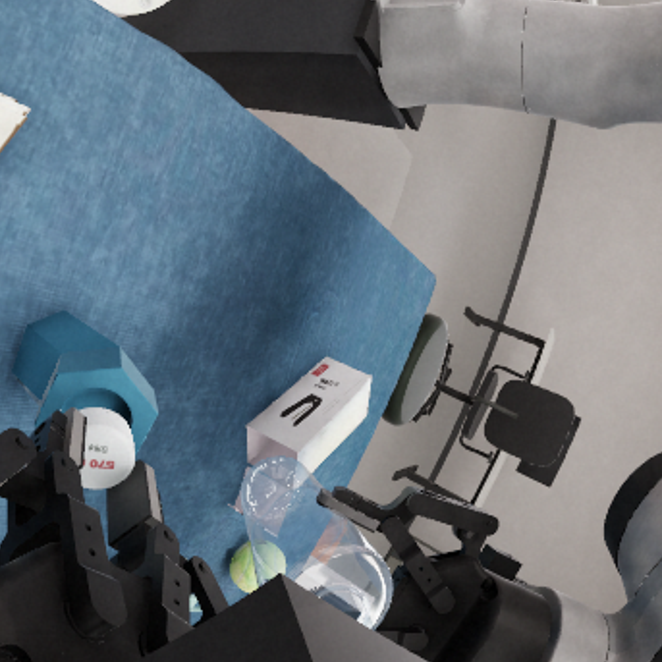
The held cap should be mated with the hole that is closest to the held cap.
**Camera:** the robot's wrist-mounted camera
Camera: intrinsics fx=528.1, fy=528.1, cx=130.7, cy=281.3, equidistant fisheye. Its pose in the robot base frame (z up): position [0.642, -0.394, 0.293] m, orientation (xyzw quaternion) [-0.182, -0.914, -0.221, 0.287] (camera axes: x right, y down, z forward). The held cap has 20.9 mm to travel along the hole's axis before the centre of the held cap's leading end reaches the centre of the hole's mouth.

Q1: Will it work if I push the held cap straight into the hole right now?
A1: Not yet. Move the held cap 1.9 mm further from the camera. Then slide it straight in.

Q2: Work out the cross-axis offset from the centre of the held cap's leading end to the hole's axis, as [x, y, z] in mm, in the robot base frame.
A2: [0.9, 1.7, 0.1]

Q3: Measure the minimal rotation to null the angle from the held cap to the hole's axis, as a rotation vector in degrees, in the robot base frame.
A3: [2, 1, -1]

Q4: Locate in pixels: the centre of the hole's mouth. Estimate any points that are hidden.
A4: [95, 420]

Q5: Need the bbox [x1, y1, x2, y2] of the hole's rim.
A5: [59, 387, 132, 451]

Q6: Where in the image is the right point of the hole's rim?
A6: [132, 422]

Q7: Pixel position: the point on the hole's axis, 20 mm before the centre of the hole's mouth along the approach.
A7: [94, 441]

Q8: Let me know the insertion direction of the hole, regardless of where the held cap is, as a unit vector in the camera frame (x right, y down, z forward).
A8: [-0.04, -0.22, 0.97]

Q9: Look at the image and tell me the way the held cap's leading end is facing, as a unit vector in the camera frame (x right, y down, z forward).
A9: [-0.06, -0.25, 0.97]

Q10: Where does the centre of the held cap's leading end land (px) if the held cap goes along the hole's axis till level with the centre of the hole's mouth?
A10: [96, 417]
